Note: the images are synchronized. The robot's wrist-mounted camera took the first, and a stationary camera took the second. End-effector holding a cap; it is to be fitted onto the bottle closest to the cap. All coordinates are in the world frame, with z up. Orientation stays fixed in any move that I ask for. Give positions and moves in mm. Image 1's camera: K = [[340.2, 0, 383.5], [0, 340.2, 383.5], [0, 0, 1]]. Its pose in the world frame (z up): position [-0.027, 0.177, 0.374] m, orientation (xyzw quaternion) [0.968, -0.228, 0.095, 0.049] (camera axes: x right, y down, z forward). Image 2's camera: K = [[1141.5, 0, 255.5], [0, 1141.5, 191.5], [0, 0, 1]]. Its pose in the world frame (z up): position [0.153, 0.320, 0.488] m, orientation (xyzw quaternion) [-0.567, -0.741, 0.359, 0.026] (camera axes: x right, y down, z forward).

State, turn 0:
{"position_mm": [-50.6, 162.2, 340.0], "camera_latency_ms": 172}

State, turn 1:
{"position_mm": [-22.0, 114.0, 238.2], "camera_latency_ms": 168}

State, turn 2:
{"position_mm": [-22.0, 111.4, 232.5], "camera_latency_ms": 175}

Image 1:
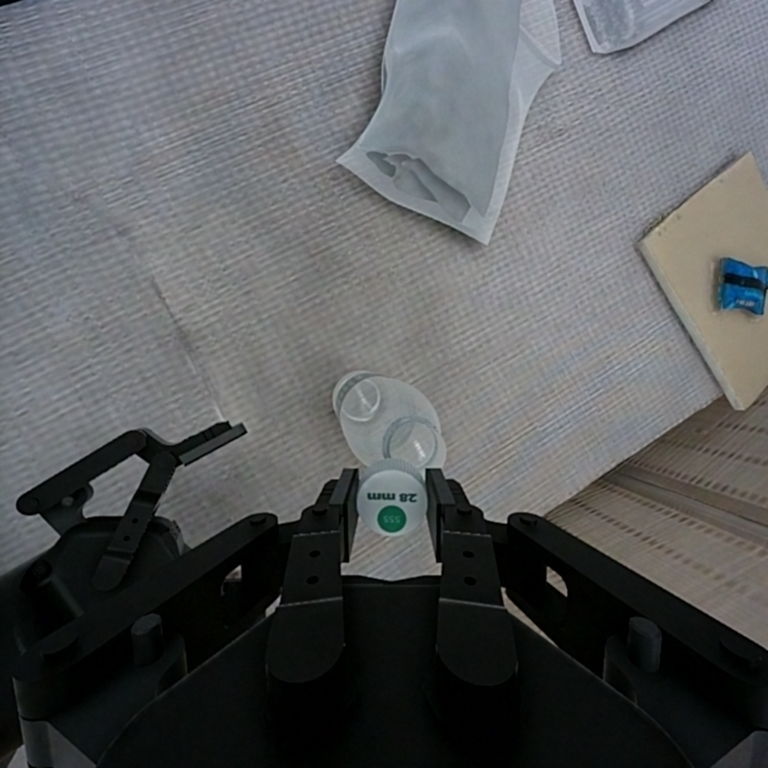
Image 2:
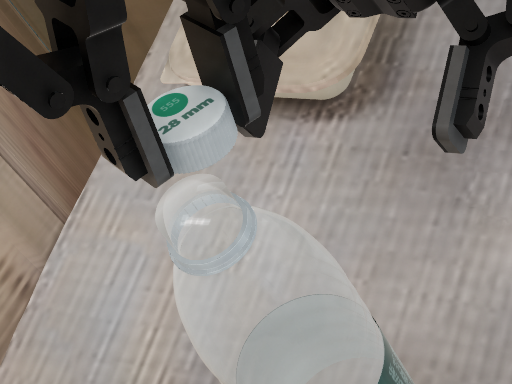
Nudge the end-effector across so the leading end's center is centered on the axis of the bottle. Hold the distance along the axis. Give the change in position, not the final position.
[20.6, 6.1, 0.0]
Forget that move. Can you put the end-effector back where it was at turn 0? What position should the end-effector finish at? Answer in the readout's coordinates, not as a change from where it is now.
[-50.6, 162.2, 340.0]
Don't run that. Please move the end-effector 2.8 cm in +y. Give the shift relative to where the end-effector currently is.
[0.0, 28.0, 0.0]
